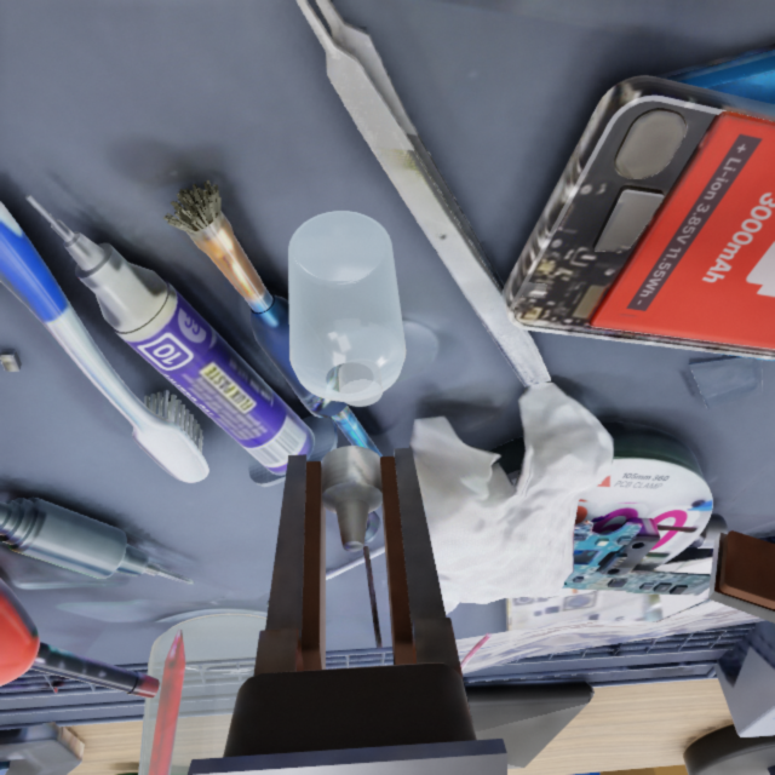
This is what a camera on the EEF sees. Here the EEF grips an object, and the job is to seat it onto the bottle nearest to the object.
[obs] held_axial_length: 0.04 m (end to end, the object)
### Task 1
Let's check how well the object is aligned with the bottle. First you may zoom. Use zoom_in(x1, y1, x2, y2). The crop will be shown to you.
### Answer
zoom_in(210, 320, 500, 610)
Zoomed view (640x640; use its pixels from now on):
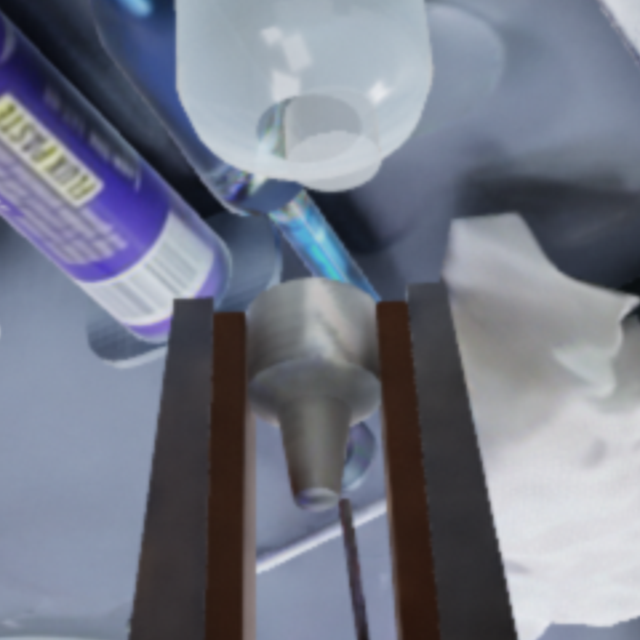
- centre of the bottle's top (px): (334, 162)
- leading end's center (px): (313, 317)
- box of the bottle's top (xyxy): [287, 131, 381, 192]
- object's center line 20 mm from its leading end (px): (316, 501)
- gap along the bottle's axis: 18 mm
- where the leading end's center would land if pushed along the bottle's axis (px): (301, 175)
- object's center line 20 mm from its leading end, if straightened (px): (328, 501)
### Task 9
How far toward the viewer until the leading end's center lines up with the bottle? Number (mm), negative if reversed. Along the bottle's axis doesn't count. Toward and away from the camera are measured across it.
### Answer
2
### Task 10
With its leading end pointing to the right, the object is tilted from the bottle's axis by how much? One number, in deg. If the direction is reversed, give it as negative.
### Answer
3
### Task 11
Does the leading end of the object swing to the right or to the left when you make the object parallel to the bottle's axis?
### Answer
left
